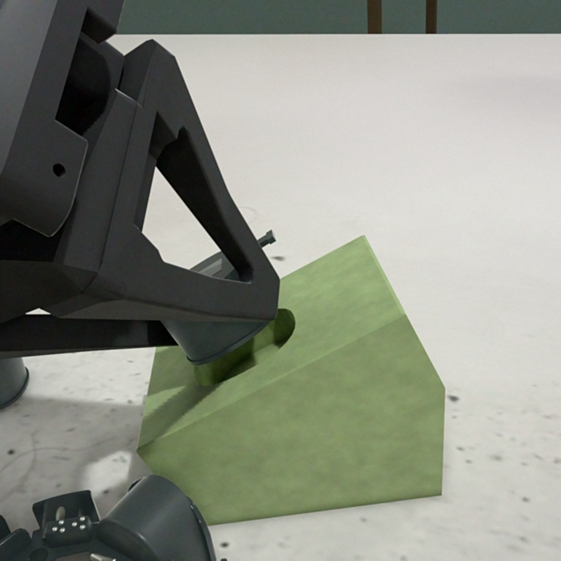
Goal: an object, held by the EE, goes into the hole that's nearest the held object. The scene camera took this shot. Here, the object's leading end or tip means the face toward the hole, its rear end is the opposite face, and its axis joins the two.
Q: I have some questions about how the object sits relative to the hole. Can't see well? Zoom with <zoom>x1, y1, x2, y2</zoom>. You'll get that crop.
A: <zoom>180, 270, 370, 460</zoom>
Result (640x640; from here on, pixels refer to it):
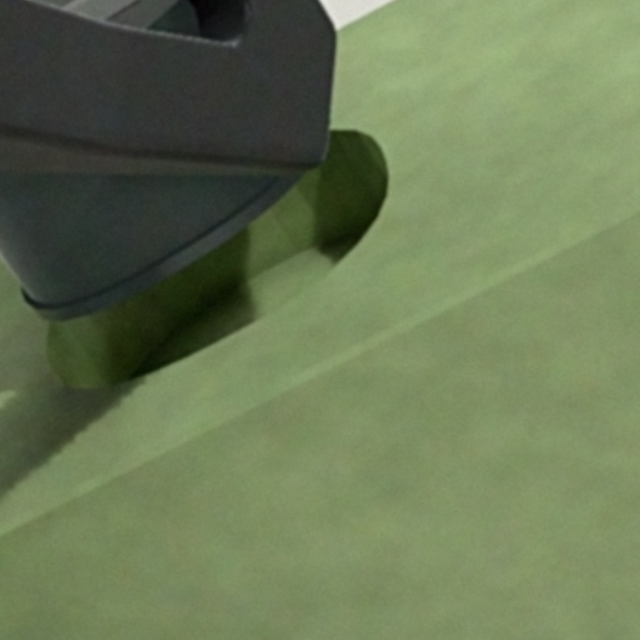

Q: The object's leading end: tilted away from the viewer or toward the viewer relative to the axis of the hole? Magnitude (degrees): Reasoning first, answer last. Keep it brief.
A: Leading end at (179, 200)
10 mm back along its center line: (119, 118)
If it were straight, that would be at (124, 117)
The difference has a component of 1.5 px away from the viewer
At about 3.97 px/mm, that's 1.5 / 3.97 = 0.4 mm
Its rear end leans asin(0.4 / 10) = 2° that way, so its leading end points toward the viewer
=> Toward, 2°

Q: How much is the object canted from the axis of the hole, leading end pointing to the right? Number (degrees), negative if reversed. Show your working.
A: Leading end at (179, 200)
10 mm back along its center line: (119, 118)
If it were straight, that would be at (124, 117)
The difference has a component of 4.7 px to the left
At about 10.98 px/mm, that's 4.7 / 10.98 = 0.4 mm
Its rear end leans asin(0.4 / 10) = 2° that way, so its leading end points to the right
=> 2

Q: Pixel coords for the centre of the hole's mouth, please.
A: (215, 253)

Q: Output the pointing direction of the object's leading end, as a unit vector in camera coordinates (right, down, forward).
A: [0.52, 0.78, 0.35]

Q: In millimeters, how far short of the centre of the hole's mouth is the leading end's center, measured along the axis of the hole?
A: 6.6 mm

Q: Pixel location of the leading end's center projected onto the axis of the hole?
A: (179, 200)

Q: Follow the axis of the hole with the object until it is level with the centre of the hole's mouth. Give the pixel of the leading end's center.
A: (214, 254)
